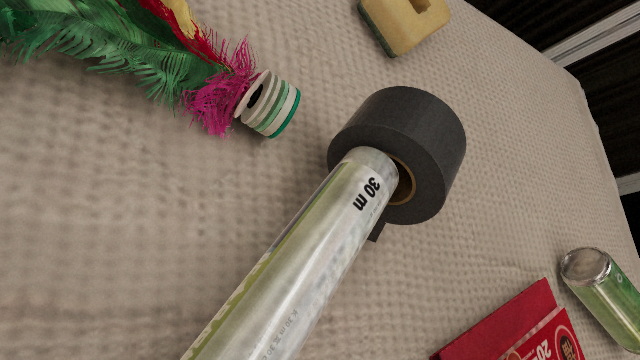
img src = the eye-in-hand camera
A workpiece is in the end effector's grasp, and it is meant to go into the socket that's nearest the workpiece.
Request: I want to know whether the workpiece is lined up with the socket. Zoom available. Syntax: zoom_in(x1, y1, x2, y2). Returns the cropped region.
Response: zoom_in(160, 60, 460, 360)
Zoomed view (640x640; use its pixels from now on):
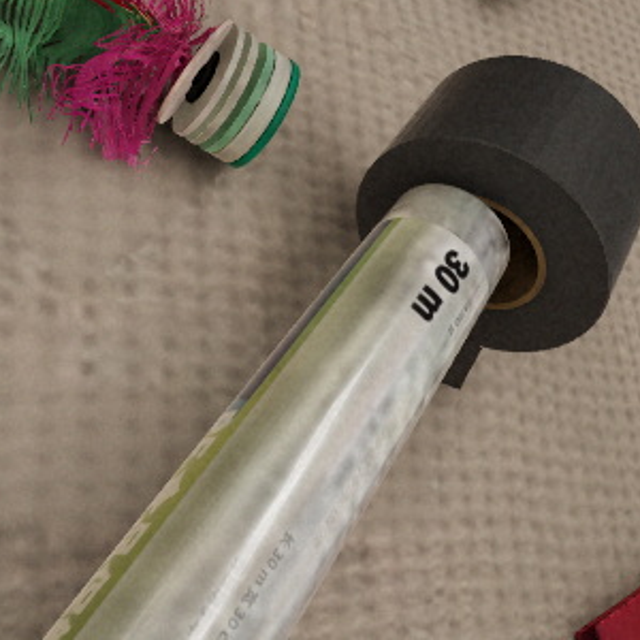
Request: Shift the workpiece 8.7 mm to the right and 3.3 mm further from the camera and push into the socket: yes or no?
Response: Yes. It's already straight, so go ahead.
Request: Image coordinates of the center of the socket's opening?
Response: (474, 253)
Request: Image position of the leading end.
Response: (451, 234)
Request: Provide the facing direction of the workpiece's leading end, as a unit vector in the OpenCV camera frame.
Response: [0.49, -0.60, 0.64]
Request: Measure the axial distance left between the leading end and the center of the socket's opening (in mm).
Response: 1.6 mm
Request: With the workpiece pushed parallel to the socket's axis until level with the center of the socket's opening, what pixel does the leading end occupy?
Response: (453, 231)
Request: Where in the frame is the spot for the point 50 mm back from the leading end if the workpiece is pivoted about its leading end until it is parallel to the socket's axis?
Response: (374, 350)
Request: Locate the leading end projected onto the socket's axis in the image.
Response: (472, 256)
